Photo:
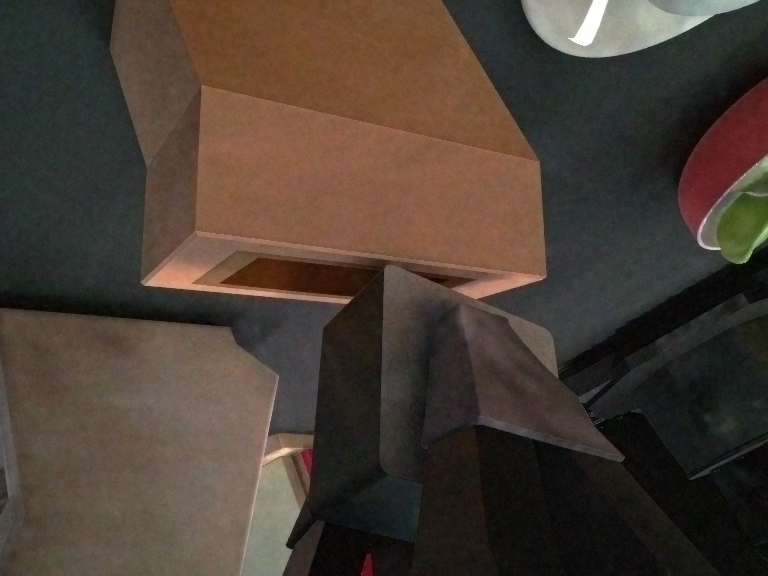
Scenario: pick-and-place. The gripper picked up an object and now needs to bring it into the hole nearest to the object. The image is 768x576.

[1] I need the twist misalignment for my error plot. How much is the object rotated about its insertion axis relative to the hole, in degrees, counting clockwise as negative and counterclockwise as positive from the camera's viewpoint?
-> -3°
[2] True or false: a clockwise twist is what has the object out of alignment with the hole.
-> True
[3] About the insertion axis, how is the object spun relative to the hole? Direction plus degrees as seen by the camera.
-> CW 3°
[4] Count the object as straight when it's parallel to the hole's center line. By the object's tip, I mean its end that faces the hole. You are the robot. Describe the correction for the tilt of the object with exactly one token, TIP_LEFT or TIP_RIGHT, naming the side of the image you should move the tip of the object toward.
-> TIP_LEFT
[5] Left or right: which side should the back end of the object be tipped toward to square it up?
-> Right
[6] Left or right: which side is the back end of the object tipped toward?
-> Left
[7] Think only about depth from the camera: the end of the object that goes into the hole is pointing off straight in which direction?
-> Away from the camera
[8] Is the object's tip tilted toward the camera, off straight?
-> No.
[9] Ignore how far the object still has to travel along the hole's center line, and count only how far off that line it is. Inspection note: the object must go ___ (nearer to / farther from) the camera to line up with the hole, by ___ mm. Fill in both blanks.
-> Farther from, 1.5 mm
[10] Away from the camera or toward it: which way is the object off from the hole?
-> toward
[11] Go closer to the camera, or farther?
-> Farther.
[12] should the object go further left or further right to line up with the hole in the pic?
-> further left
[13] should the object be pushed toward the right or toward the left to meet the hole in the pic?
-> toward the left
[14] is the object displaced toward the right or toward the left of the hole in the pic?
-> toward the right
